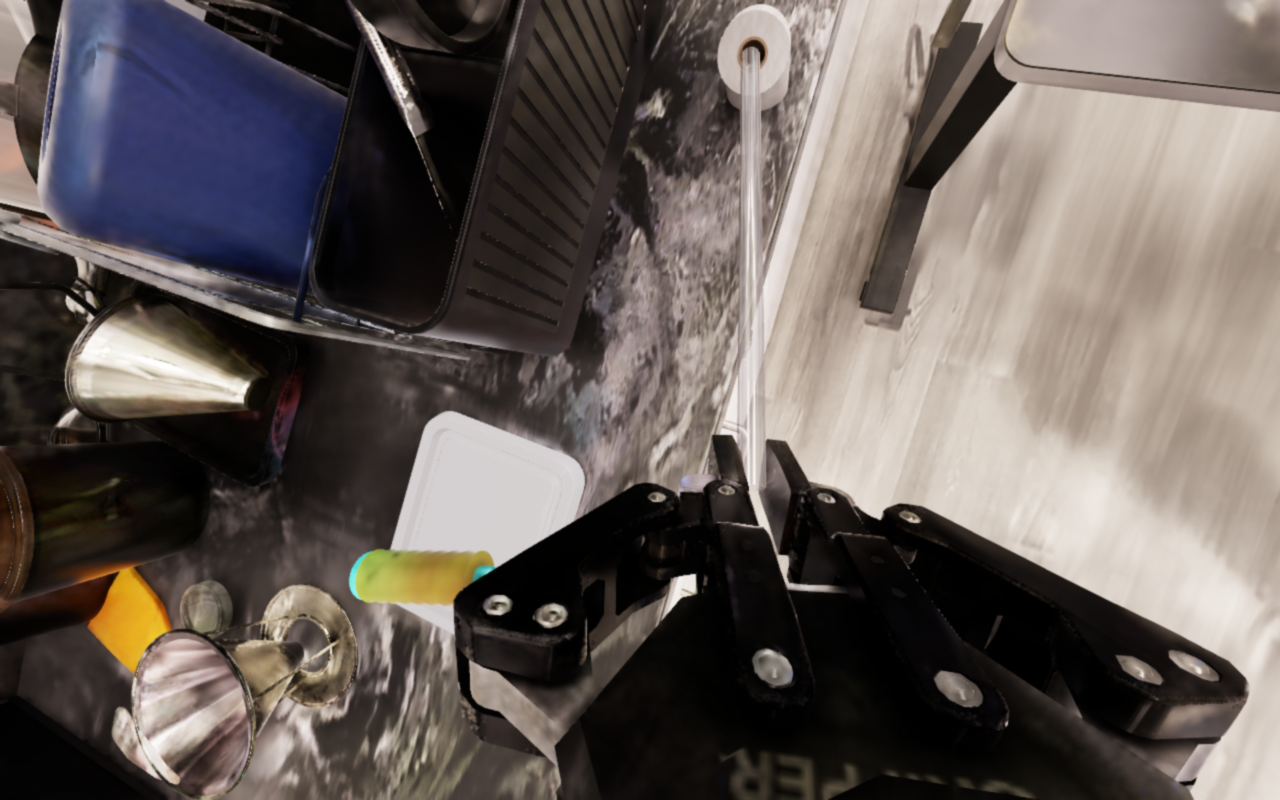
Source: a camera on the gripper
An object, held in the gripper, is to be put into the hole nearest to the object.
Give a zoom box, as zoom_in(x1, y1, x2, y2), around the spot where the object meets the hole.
zoom_in(700, 0, 800, 100)
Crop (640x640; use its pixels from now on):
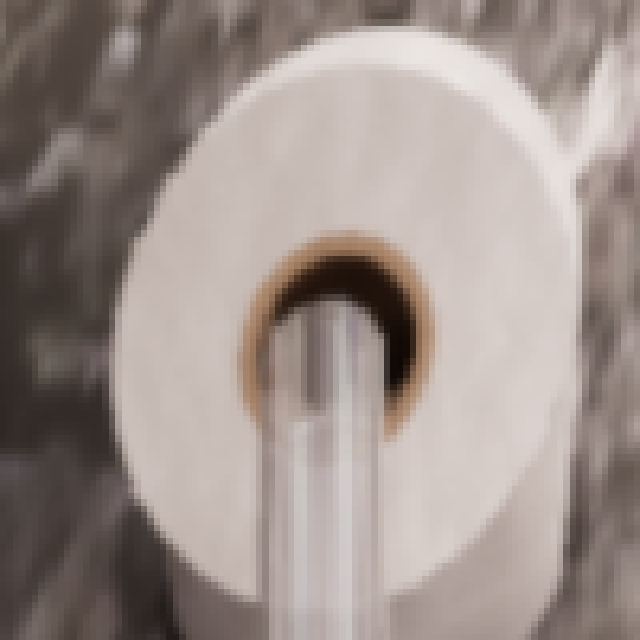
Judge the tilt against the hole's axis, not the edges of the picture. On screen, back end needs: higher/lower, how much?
Higher, 21.9°
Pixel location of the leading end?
[321, 362]
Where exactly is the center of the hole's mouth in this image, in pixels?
[335, 352]
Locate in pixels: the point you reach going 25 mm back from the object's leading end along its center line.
[322, 577]
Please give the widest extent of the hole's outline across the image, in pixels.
194 px
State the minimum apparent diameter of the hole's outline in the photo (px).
155 px
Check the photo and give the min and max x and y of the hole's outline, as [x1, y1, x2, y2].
[256, 255, 416, 445]
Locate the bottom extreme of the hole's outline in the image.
[322, 446]
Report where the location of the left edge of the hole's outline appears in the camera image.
[256, 348]
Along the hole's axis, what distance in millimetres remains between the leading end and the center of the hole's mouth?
Can't tell exactly from nearly end-on: roughly 1 to 33 mm. A side view would settle it.
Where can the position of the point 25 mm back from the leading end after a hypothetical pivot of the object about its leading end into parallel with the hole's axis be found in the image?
[289, 430]
